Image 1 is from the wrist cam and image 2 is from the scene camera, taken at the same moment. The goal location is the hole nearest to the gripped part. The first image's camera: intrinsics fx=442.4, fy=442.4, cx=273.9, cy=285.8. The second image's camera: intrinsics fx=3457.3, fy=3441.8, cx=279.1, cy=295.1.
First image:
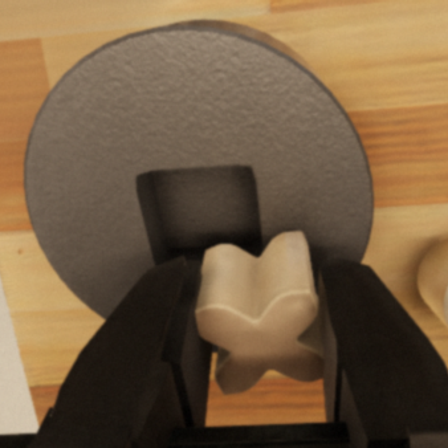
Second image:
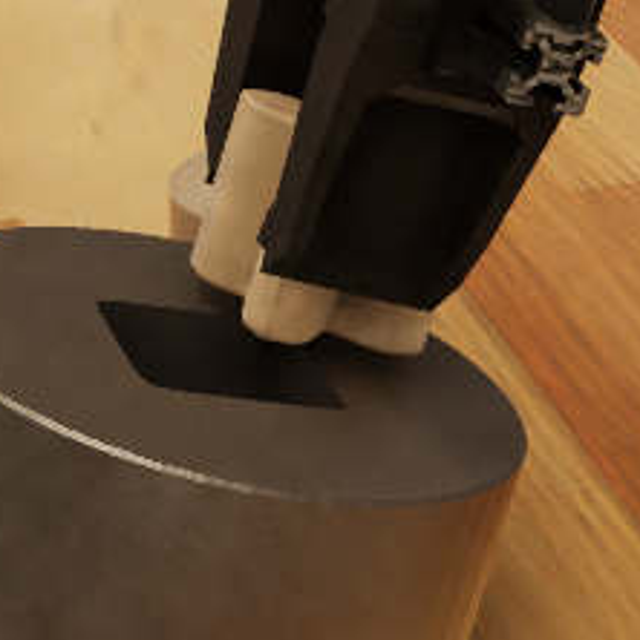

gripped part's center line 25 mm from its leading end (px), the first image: (263, 345)
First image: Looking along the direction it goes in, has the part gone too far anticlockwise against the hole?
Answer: Yes
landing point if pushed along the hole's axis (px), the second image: (297, 325)
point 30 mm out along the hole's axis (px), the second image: (279, 136)
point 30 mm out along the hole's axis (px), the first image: (183, 293)
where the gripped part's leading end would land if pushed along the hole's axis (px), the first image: (264, 274)
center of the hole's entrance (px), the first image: (202, 224)
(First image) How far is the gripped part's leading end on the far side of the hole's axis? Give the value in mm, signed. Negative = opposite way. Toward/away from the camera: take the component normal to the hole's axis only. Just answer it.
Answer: 11.9
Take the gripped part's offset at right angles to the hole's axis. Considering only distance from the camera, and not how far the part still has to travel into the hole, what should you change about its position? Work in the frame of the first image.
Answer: Move it closer to the camera
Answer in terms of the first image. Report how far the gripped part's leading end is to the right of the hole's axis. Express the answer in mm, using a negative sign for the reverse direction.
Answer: 16.6
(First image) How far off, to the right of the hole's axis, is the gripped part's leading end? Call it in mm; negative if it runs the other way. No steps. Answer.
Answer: 16.6
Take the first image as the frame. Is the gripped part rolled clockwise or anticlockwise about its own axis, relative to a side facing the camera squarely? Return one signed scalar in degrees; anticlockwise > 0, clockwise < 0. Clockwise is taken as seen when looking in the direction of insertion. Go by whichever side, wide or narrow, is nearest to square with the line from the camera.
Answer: 13
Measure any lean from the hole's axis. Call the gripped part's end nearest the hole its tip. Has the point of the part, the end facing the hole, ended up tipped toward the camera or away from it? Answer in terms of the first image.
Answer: Toward the camera
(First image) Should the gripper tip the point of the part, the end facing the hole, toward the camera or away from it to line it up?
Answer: Away from it
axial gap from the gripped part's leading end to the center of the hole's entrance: 2.1 mm
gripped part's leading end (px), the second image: (301, 310)
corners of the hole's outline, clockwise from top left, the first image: (131, 171), (255, 162), (265, 269), (157, 276)
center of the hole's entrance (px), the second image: (218, 353)
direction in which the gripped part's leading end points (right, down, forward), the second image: [-0.28, 0.90, 0.32]
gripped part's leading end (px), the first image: (264, 279)
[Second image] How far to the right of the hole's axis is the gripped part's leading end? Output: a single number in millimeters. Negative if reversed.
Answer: 8.9
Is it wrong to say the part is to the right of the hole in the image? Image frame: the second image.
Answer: No
